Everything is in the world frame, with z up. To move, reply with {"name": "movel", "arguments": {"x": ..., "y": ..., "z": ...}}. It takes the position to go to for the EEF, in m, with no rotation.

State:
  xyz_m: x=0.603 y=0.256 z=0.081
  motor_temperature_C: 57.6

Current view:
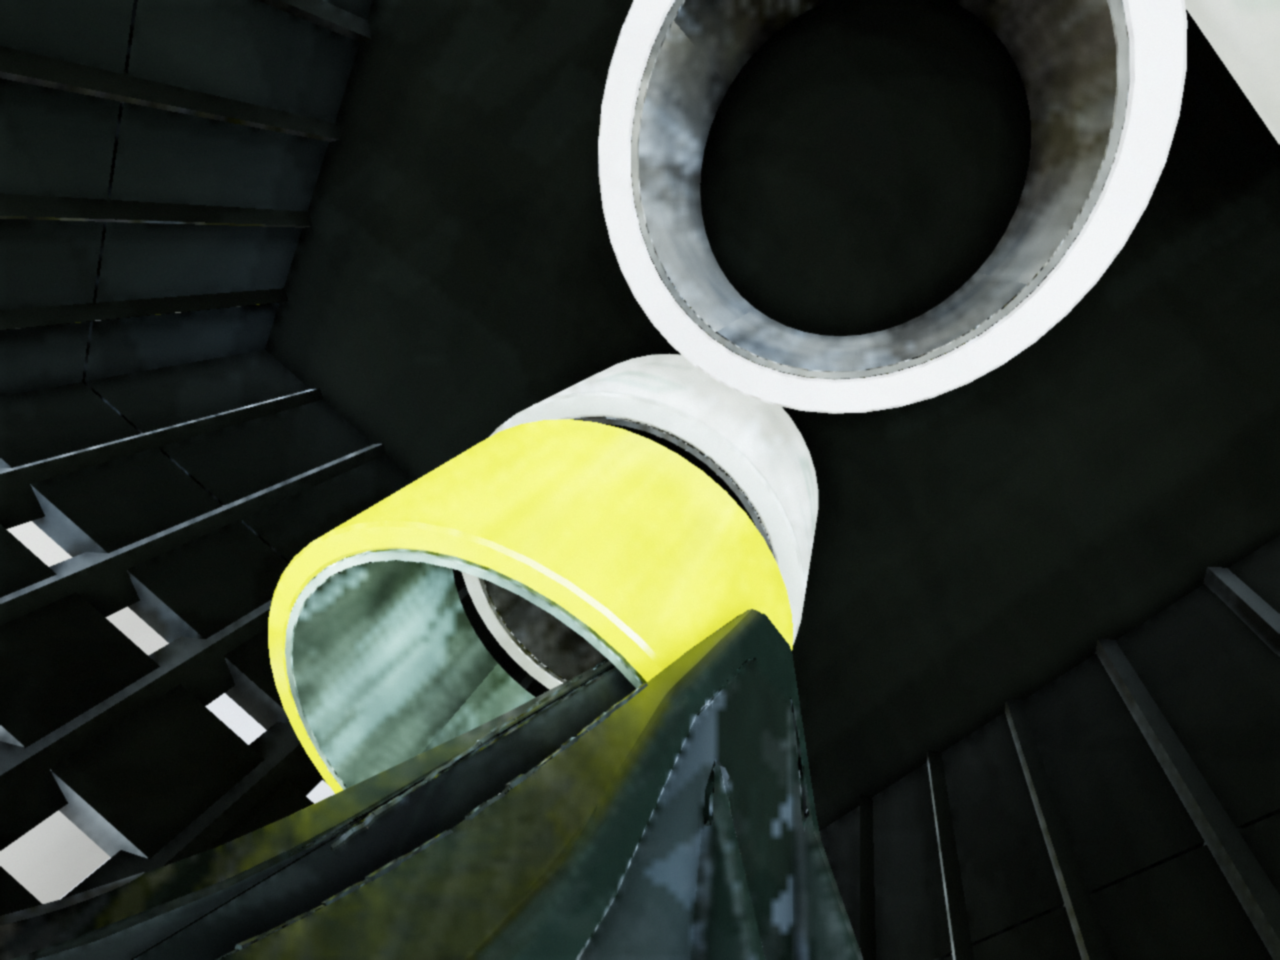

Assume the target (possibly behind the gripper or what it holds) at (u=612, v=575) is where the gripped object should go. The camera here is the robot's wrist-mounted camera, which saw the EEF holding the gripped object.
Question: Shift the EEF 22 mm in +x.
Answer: {"name": "movel", "arguments": {"x": 0.625, "y": 0.256, "z": 0.081}}
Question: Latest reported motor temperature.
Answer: 57.6 C
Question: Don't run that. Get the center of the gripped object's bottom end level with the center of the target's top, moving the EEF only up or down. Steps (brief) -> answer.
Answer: Now at x=0.603 y=0.256 z=0.081
Move by x=0.000 y=0.000 z=-0.013
x: 0.603 + 0.000 = 0.603
y: 0.256 + 0.000 = 0.256
z: 0.081 - 0.013 = 0.068
=> {"name": "movel", "arguments": {"x": 0.603, "y": 0.256, "z": 0.068}}
